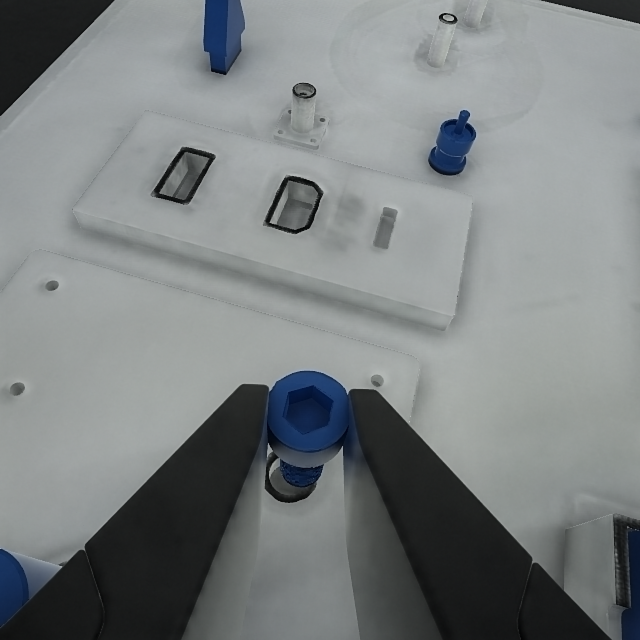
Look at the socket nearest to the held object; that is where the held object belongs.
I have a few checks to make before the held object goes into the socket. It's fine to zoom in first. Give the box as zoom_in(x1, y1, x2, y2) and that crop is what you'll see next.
zoom_in(190, 360, 380, 550)
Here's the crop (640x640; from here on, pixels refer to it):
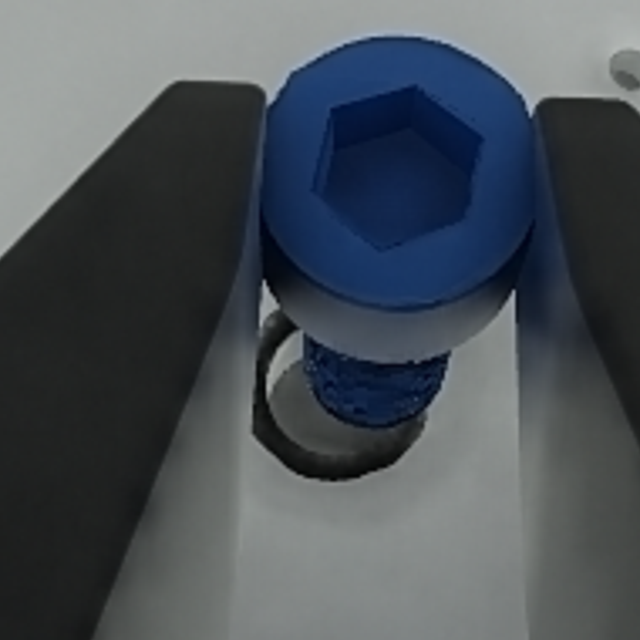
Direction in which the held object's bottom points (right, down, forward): [-0.07, 0.54, 0.84]
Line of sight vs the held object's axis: 16°
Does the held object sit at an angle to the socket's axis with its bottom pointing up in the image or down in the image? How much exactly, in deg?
1° down
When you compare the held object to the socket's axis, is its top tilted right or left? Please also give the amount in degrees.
1° left
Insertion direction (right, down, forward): [-0.09, 0.52, 0.85]
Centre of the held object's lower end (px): [375, 358]
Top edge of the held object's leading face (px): [376, 287]
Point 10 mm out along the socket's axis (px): [340, 343]
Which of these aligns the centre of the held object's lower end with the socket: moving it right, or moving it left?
Left
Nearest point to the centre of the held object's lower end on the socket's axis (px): [349, 284]
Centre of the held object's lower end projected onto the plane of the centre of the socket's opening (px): [356, 447]
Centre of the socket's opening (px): [334, 384]
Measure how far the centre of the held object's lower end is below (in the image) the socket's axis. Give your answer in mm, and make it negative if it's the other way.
4.1
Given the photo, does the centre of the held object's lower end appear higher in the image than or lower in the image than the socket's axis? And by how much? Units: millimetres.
4.1 mm lower
